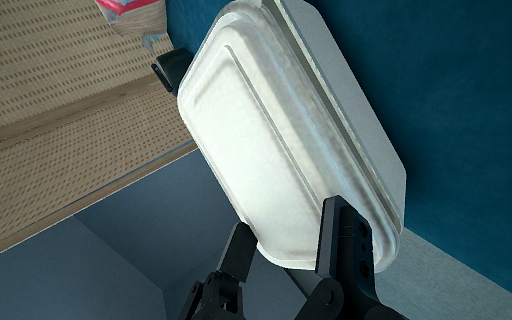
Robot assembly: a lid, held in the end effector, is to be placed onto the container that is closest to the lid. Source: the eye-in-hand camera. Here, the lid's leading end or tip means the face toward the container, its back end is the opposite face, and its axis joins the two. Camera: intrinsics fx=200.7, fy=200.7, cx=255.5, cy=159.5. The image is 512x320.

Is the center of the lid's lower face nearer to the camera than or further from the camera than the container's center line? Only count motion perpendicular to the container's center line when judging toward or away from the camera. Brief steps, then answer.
Leading end at (265, 159), container at (290, 132)
Gap along the axis ≈ 29.0 mm
Pushed straight on, it lands at (293, 142)
Its miss has a component of 3.2 px further from the camera
Scale that way ≈ 0.62 px/mm
Offset = 3.2 / 0.62 = 5.2 mm
Answer: further
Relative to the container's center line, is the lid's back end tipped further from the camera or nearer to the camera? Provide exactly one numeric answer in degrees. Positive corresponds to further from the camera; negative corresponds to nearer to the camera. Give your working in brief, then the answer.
If it were straight, the lid would be seen about 70° from end-on
It's seen about 43° from end-on
Its back end leans 70 - 43 = 27° nearer to the camera, so its leading end points further from the camera
Answer: -27
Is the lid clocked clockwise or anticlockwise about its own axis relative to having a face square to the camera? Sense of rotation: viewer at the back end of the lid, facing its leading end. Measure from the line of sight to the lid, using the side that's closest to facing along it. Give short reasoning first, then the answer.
Across its leading end, its midline runs from (204, 51) to (324, 265)
Square to the camera, that would run from (201, 55) to (329, 265)
So it's rolled about 3° clockwise
Answer: clockwise
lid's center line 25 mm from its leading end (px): (244, 171)
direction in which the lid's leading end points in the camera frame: [0.62, -0.36, 0.70]
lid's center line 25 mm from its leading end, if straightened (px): (238, 175)
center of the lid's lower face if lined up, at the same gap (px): (261, 149)
